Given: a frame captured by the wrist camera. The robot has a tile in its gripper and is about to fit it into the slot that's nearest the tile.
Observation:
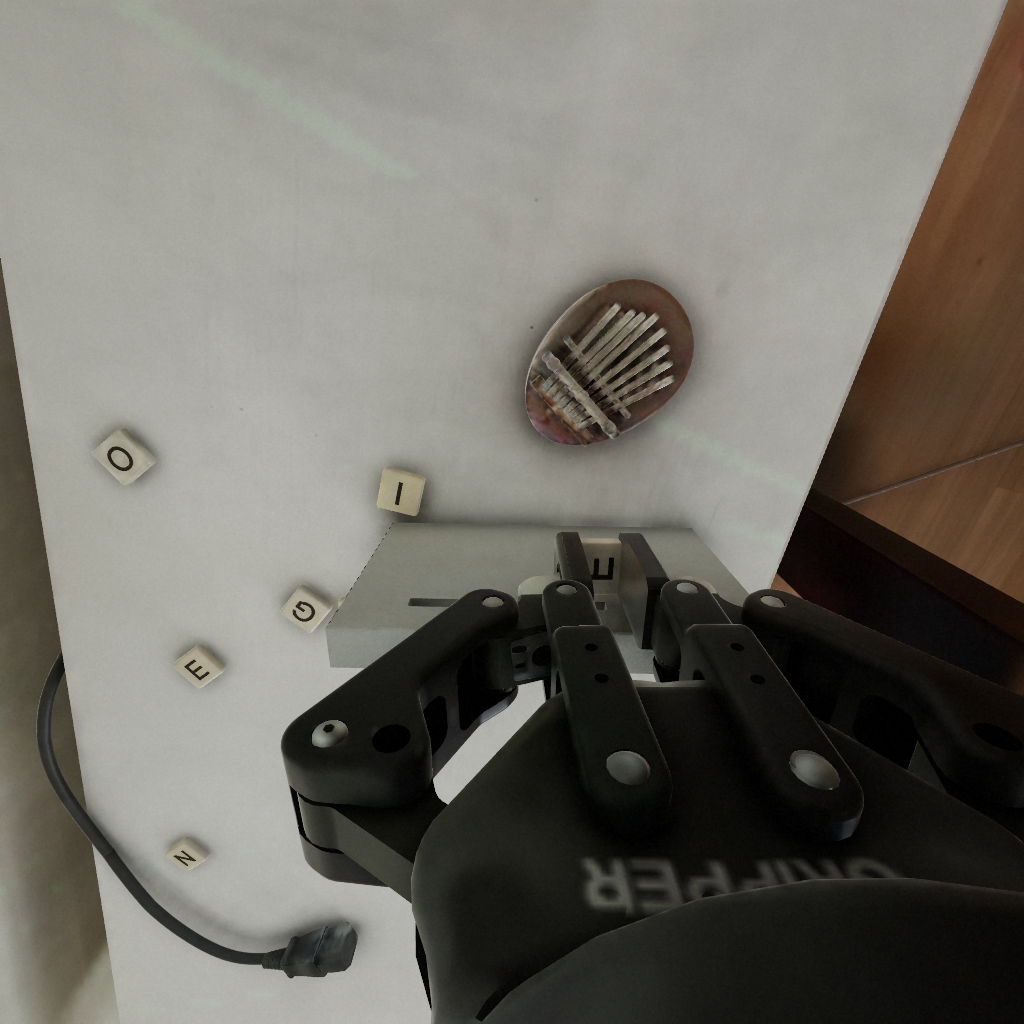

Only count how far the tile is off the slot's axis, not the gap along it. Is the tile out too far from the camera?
Yes

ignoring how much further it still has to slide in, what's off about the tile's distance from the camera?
it's too far

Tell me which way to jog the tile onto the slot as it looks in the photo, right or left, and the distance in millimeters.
Left, 5.2 millimeters

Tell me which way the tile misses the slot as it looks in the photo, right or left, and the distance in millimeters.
Right, 5.2 millimeters
